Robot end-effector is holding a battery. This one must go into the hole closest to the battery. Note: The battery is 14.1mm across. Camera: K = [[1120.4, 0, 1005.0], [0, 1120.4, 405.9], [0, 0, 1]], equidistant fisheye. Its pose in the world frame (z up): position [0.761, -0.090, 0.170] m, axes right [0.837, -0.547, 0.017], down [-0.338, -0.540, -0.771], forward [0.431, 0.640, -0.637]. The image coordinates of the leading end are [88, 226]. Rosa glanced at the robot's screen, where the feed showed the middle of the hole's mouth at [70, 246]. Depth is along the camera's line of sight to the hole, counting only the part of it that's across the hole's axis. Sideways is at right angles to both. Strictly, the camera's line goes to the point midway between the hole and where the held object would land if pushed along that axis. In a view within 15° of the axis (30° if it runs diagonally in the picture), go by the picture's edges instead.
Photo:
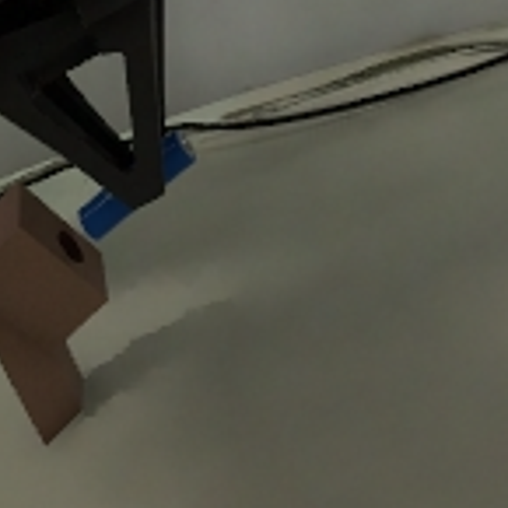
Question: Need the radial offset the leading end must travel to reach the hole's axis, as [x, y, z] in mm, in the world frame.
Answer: [0.7, 4.0, -1.9]
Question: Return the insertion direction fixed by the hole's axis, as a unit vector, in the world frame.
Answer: [-0.94, 0.00, -0.33]
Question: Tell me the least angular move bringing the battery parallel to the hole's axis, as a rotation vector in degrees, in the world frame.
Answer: [0, -2, 0]
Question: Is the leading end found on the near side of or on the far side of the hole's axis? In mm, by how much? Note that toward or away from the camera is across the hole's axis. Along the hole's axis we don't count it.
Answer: Can't tell exactly from this view: probably between 9 mm to the near side and 6 mm to the far side. I'd look again from closer, or from another side.
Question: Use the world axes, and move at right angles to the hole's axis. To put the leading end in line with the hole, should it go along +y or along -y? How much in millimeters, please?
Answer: Can't tell exactly from this view: somewhere between 4 mm -y and 8 mm +y. A closer look or another angle would help.
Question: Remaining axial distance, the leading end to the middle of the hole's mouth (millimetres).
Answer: 12 mm
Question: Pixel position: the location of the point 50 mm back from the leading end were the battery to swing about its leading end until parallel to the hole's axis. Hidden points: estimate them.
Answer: [185, 140]
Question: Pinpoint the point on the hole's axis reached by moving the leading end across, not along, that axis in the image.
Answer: [92, 225]
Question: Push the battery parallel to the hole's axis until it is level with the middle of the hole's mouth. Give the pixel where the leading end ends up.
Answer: [65, 247]
